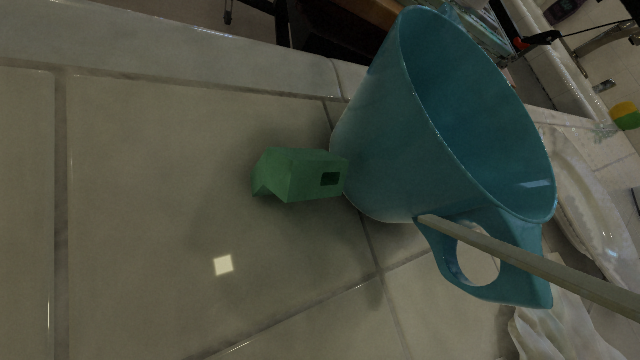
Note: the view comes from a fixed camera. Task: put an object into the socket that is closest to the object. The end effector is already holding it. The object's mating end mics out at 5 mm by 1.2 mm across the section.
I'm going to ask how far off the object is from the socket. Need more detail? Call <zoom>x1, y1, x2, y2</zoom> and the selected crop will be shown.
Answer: <zoom>240, 40, 560, 360</zoom>
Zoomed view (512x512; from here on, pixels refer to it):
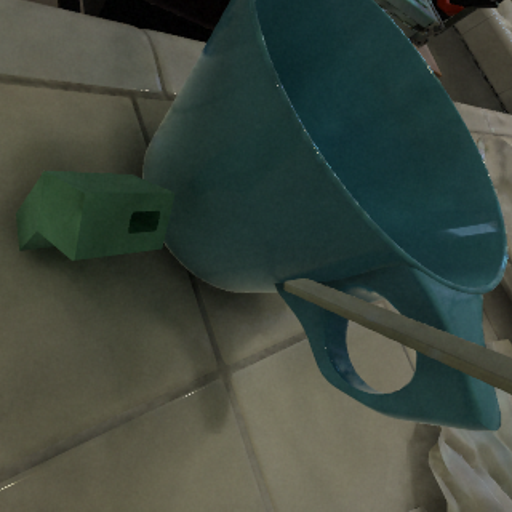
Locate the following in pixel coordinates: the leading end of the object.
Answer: (294, 283)
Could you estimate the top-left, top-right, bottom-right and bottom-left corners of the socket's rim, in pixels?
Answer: (131, 211), (161, 210), (156, 231), (127, 233)
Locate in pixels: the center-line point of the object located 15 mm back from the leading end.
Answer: (382, 321)
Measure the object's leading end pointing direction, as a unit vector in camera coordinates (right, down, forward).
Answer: [-0.28, -0.15, 0.95]
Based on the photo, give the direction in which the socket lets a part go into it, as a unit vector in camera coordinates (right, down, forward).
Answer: [-0.61, -0.36, 0.71]
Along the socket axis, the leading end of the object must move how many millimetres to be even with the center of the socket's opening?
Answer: 34.5 mm
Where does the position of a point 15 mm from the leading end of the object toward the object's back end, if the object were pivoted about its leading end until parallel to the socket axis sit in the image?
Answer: (400, 337)
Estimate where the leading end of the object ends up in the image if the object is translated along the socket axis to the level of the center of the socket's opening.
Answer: (152, 211)
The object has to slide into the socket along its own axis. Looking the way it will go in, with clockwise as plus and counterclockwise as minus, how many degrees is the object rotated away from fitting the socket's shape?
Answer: -9°
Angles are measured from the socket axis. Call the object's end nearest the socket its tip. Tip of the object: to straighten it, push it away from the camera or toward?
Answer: Toward
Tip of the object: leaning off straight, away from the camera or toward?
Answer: Away
